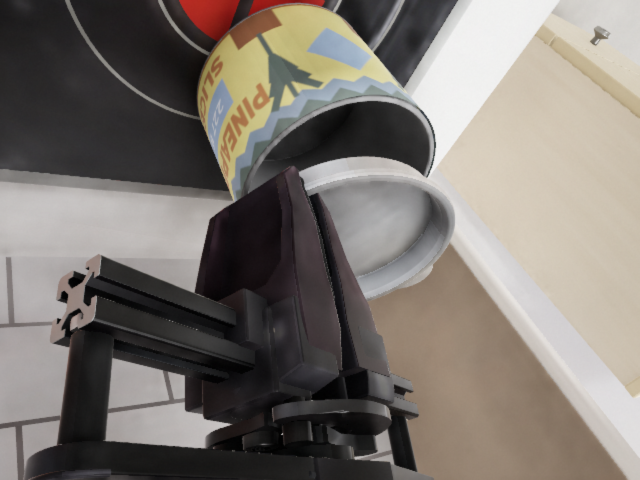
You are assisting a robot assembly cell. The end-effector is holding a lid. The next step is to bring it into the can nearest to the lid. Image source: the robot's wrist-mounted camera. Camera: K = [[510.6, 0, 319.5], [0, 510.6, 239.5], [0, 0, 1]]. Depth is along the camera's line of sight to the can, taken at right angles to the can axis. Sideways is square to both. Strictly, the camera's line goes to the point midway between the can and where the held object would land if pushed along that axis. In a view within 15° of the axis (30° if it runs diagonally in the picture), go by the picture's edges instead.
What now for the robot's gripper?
Tilt the lid's rear end 10° right, pivoting on its leading end. Shift the lid 7 mm right and 5 mm to the near side. Then guide it straight in.
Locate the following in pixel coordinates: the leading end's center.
[339, 227]
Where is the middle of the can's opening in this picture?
[342, 186]
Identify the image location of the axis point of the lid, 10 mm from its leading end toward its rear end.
[347, 254]
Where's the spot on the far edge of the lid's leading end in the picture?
[366, 270]
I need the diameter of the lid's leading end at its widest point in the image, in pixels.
196 px
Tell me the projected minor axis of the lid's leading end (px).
117 px
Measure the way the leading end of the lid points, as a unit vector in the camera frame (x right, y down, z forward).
[-0.21, -0.79, 0.58]
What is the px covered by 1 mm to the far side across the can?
2.1
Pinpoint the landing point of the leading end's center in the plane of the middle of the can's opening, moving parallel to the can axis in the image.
[328, 207]
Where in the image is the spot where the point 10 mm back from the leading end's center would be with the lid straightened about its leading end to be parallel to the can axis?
[353, 252]
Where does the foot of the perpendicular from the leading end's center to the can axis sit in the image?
[354, 206]
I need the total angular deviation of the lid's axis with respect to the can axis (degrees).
10°
